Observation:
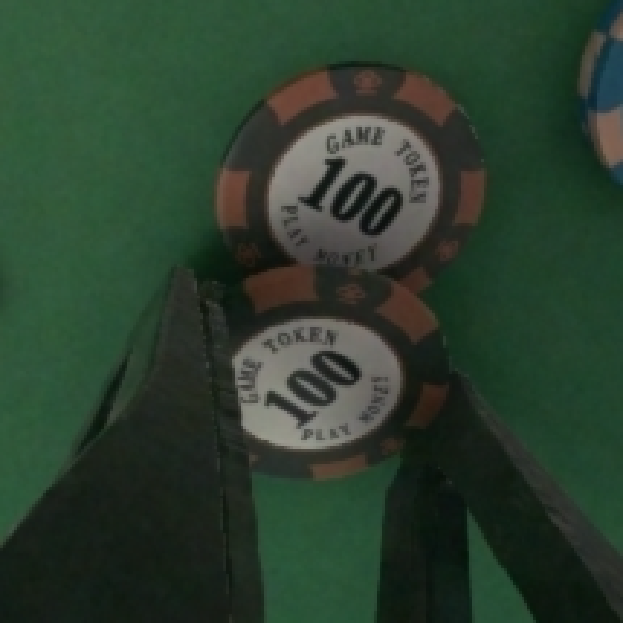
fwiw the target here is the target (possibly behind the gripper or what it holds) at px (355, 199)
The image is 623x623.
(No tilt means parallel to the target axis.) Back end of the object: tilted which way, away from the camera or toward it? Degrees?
Away from the camera, 5°
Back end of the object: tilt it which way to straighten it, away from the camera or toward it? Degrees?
Toward the camera, 5°
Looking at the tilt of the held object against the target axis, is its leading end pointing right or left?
right
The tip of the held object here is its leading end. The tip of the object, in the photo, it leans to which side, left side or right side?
right
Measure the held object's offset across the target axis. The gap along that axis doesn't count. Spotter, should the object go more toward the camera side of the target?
Yes
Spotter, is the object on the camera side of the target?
No
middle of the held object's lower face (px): (312, 370)
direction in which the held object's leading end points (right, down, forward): [-0.08, -0.47, 0.88]
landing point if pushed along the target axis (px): (306, 346)
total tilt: 9 degrees
